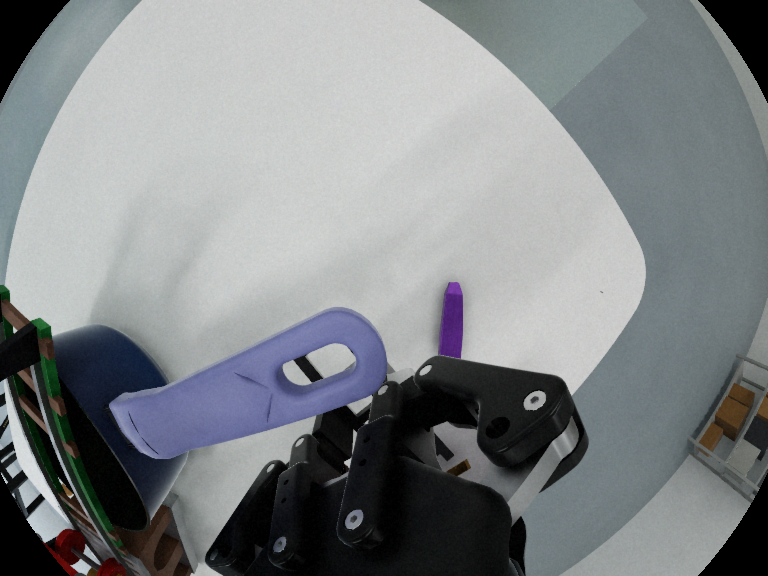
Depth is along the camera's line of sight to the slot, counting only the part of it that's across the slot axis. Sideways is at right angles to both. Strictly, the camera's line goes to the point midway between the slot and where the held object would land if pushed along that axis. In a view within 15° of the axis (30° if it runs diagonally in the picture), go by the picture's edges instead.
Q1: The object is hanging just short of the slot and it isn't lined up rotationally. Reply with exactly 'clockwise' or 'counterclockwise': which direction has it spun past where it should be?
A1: counterclockwise
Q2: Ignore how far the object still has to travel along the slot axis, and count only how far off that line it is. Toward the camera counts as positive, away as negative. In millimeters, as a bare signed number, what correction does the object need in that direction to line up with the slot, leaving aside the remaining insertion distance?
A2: 6.9
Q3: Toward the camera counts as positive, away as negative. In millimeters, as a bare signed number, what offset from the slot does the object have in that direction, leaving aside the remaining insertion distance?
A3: -6.9
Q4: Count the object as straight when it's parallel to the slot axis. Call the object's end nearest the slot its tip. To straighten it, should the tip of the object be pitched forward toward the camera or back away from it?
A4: The tip should be pitched back away from the camera.
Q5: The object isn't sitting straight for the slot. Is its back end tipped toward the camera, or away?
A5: Away
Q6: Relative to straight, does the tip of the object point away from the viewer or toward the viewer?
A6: toward
